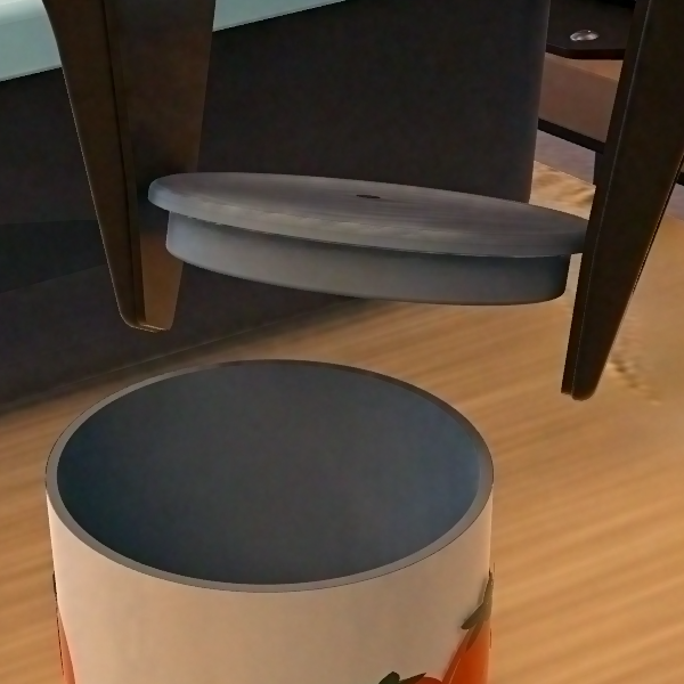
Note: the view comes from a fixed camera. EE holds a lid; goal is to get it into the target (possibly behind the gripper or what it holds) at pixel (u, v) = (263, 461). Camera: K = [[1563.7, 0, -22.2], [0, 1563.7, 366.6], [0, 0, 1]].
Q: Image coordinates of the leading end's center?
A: [359, 267]

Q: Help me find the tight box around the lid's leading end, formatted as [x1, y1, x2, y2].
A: [166, 235, 563, 306]

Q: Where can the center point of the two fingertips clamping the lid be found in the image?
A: [361, 362]

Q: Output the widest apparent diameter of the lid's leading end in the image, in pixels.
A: 400

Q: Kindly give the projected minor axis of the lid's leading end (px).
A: 55

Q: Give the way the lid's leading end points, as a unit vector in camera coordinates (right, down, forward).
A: [-0.08, 0.97, 0.23]

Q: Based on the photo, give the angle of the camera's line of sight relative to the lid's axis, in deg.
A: 82

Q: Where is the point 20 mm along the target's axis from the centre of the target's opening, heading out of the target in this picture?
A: [258, 282]

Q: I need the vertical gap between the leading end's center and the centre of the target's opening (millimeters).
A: 12.7

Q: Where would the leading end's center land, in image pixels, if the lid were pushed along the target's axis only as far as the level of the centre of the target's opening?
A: [359, 372]

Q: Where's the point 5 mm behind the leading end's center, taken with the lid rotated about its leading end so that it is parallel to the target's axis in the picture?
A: [360, 223]

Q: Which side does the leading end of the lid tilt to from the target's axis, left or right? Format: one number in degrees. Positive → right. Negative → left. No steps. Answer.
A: -8

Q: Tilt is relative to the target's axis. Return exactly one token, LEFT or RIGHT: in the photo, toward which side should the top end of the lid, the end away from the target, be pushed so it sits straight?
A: LEFT

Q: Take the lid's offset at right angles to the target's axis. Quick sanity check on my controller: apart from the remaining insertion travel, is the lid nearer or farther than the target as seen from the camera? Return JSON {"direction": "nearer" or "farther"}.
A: {"direction": "farther"}

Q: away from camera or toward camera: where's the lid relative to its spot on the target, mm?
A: away from camera, 18.7 mm

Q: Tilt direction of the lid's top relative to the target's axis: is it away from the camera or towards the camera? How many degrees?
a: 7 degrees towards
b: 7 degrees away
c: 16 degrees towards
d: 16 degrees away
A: d
